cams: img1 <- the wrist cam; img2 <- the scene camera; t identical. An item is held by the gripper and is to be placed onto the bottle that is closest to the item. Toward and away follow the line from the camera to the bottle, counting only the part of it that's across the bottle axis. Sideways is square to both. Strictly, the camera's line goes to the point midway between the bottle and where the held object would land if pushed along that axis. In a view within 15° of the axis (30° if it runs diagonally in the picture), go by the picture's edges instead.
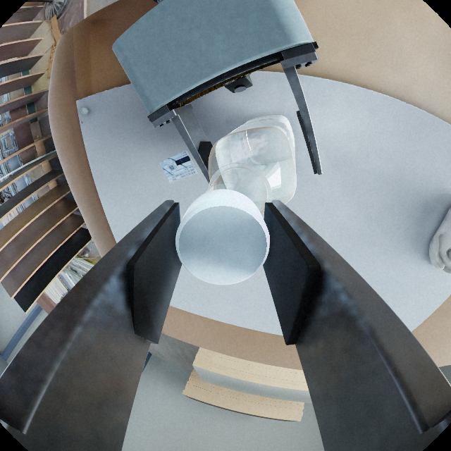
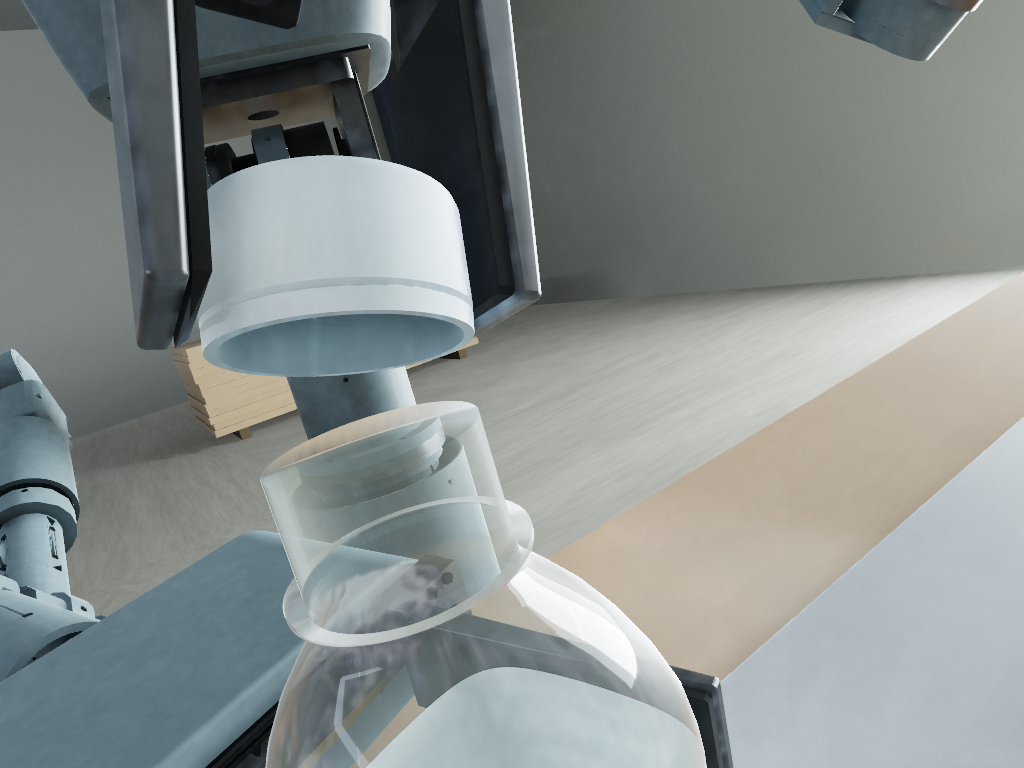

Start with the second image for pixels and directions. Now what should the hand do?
Swing the item's tail end 12° left and 20° to the near side, pivoting on its leading end. Then guide it straight on.

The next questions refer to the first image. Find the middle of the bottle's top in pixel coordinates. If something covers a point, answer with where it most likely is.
(230,211)

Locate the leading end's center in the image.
(223,227)

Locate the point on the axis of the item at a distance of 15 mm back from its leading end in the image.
(222,242)

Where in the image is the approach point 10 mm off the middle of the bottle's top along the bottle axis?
(224,222)

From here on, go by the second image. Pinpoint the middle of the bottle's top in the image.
(372,439)

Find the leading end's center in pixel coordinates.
(346,348)

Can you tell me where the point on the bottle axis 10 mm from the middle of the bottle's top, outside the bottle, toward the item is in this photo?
(352,376)

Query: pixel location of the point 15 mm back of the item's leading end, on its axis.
(336,250)

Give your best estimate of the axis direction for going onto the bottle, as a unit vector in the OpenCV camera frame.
[0.25, 0.94, 0.23]

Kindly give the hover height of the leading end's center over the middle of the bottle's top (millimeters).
14.1

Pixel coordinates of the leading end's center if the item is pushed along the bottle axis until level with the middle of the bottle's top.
(375,439)

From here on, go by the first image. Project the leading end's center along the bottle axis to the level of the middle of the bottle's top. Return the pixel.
(231,212)

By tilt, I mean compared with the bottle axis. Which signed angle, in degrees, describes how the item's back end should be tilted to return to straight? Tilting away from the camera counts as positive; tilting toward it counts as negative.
+21°

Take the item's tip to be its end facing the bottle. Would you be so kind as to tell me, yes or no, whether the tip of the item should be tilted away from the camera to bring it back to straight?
No
